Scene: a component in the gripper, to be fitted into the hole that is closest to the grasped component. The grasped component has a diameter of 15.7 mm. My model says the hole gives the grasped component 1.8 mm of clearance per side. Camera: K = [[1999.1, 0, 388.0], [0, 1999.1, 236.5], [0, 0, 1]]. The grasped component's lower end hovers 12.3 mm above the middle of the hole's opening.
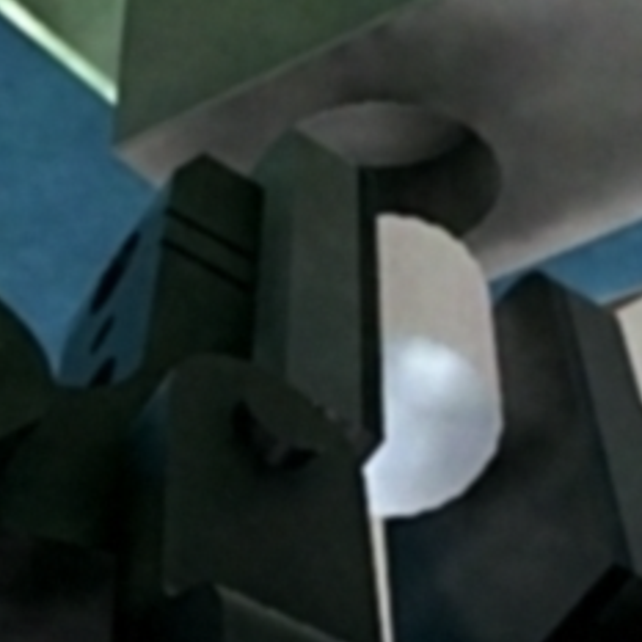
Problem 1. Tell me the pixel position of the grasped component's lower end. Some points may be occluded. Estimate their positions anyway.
(384, 304)
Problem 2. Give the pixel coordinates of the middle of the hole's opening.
(380, 183)
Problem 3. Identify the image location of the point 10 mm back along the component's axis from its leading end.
(386, 377)
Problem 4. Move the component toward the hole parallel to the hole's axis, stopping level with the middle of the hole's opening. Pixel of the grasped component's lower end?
(382, 178)
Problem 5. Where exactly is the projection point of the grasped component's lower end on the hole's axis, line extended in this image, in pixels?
(381, 309)
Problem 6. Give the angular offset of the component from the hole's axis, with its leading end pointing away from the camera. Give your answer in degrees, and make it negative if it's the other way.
22.9
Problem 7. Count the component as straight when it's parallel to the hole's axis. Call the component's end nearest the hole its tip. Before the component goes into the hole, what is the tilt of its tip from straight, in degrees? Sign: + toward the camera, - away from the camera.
-22.9°
